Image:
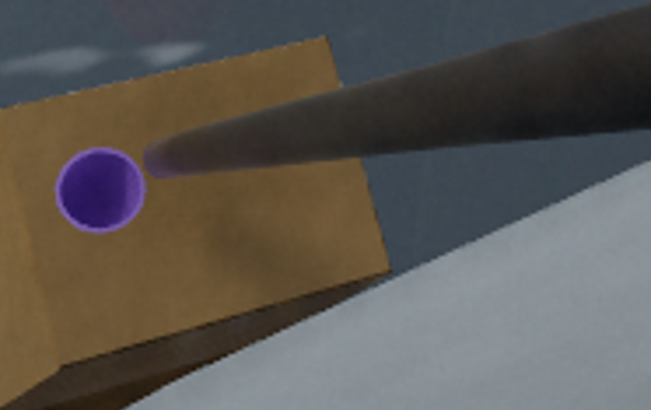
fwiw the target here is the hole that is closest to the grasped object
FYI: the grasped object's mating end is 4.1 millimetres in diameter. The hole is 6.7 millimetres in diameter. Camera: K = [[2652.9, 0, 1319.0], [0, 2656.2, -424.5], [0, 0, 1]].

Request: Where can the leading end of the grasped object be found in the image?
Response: (162, 157)
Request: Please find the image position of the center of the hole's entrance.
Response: (100, 189)
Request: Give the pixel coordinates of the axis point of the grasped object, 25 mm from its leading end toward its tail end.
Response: (239, 143)
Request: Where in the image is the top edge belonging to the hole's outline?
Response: (109, 152)
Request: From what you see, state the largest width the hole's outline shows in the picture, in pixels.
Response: 81 px
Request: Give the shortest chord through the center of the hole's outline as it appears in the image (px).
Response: 75 px
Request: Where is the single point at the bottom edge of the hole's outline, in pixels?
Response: (91, 227)
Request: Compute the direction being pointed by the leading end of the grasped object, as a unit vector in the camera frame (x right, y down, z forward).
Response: [-0.59, 0.22, 0.78]
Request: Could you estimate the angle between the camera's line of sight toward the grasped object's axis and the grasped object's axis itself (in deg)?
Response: 13.2 deg
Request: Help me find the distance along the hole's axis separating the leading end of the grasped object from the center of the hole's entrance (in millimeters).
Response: 7.0 mm
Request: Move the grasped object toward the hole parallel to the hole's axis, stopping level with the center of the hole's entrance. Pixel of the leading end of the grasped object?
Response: (135, 177)
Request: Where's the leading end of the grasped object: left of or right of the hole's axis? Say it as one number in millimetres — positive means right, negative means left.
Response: 2.6
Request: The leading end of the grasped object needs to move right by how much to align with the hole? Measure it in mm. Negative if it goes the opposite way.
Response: -2.6
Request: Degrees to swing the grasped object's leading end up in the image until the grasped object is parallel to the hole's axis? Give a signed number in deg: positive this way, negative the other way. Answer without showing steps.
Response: -12.4
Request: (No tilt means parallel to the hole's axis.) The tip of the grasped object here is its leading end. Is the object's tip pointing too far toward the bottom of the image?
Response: No
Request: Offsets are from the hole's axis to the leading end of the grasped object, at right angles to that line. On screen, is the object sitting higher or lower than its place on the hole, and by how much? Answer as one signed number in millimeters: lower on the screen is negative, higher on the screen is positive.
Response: +1.6 mm
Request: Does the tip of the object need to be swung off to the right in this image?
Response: No.
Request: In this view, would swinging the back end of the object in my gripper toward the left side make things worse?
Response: Yes
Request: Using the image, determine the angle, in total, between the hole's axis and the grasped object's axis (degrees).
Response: 12.6 deg
